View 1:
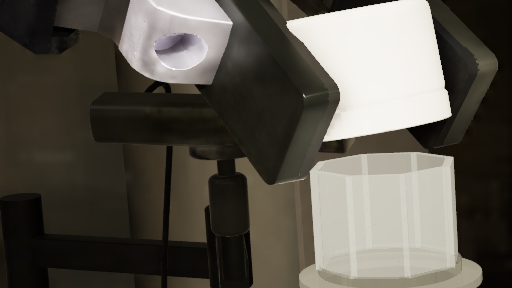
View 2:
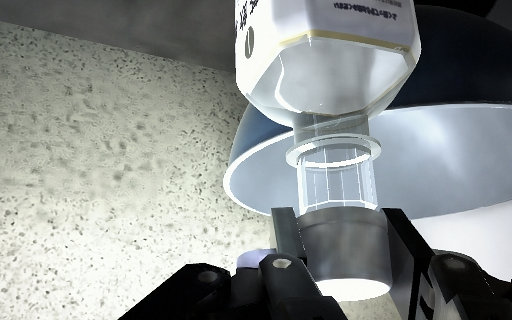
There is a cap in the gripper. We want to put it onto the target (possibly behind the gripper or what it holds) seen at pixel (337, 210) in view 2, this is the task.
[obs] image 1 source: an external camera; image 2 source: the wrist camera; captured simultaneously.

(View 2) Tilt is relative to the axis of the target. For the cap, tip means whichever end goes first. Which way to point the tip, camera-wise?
Toward the camera.

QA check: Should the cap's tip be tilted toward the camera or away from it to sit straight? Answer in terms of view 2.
The tip should be tilted 9° toward the camera.

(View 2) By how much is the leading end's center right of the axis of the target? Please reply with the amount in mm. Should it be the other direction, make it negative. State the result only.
-0.4

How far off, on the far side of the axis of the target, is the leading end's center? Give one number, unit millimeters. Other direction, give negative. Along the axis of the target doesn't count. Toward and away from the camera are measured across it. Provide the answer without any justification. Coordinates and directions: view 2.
-3.4

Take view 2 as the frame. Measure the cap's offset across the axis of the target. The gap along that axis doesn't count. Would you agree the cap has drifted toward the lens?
Yes
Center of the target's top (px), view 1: [382, 163]
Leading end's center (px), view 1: [364, 131]
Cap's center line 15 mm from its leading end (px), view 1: [349, 48]
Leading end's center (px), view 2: [337, 224]
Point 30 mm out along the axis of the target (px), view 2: [345, 302]
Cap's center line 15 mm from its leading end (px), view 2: [341, 269]
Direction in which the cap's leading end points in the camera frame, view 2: [0.00, -0.87, 0.49]
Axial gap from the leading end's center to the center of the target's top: 5.6 mm
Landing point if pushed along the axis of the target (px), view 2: [336, 208]
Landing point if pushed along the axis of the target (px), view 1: [365, 162]

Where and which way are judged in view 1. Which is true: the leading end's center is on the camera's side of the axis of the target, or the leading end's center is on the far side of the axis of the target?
Far side
